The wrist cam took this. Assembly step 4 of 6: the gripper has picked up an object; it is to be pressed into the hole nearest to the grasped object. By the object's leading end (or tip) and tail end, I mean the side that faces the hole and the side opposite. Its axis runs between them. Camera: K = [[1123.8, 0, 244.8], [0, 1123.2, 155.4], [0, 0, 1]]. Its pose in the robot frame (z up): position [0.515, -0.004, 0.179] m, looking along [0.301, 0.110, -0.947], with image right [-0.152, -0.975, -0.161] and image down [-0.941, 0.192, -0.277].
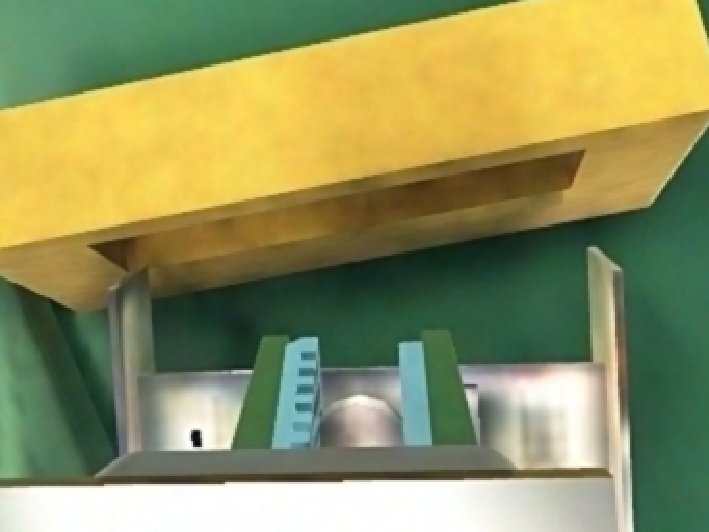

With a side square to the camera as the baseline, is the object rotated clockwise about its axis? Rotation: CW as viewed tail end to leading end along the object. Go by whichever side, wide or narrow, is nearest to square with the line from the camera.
no
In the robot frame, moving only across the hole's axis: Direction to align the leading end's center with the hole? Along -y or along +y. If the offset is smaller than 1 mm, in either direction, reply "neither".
+y
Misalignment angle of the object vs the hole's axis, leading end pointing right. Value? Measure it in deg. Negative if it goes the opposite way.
7.2
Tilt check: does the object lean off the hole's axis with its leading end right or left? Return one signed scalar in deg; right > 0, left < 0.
7.2
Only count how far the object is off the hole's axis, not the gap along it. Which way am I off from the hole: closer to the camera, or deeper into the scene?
Closer to the camera.
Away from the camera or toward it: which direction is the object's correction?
Away from the camera.
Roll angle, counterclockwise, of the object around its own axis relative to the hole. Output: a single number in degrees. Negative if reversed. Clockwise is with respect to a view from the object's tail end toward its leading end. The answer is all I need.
0.2
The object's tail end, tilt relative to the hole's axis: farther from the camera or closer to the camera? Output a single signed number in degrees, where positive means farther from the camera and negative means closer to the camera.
20.8
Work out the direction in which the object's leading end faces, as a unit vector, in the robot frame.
[0.93, -0.14, 0.35]
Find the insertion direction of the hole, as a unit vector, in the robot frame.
[1.00, 0.00, 0.00]
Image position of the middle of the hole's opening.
x=337, y=216
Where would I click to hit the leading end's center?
x=359, y=267
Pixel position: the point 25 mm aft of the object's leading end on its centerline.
x=368, y=437
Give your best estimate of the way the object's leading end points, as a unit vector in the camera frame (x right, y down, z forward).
[-0.06, -1.00, -0.06]
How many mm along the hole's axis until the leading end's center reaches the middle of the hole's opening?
9 mm
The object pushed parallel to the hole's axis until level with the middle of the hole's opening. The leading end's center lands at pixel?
x=348, y=208
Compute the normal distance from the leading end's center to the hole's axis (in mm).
4 mm
